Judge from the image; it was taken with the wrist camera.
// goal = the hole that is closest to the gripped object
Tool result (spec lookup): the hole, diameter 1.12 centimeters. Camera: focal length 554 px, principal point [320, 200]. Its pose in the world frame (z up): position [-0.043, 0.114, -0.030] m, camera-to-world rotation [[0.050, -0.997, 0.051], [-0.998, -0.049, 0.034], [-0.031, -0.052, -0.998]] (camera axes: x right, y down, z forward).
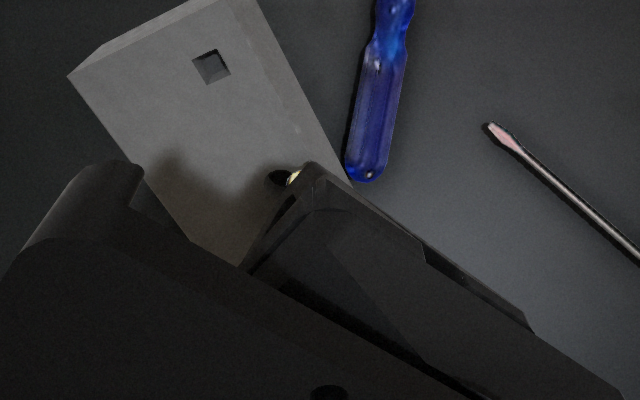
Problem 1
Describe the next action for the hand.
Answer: Tilt the gripped object's tail end 8° to the left and 6° away from the viewer, pivoting on its leading end. Move the gripped object 5.9 mm to the left and 2.8 mm away from the viewer. Then guide it straight in.

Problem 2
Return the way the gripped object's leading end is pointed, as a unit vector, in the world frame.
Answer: [0.54, 0.15, -0.83]

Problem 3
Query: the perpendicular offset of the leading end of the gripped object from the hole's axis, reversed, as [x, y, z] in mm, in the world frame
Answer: [-1.4, 6.3, -1.1]

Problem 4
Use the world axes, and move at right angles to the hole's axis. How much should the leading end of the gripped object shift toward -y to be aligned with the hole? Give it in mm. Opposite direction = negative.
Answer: -6.3

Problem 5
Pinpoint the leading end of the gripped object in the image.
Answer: [302, 182]

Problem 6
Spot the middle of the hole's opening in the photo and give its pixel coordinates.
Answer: [282, 185]

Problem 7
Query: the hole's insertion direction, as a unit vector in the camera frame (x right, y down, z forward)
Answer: [0.06, -0.57, 0.82]

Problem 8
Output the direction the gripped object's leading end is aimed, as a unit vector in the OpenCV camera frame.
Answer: [-0.10, -0.50, 0.86]

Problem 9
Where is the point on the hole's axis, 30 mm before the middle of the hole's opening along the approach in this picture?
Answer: [268, 250]

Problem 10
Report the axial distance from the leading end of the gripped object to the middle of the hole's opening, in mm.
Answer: 0.6 mm

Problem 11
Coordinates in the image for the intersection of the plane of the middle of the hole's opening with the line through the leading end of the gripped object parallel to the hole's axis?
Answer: [303, 181]
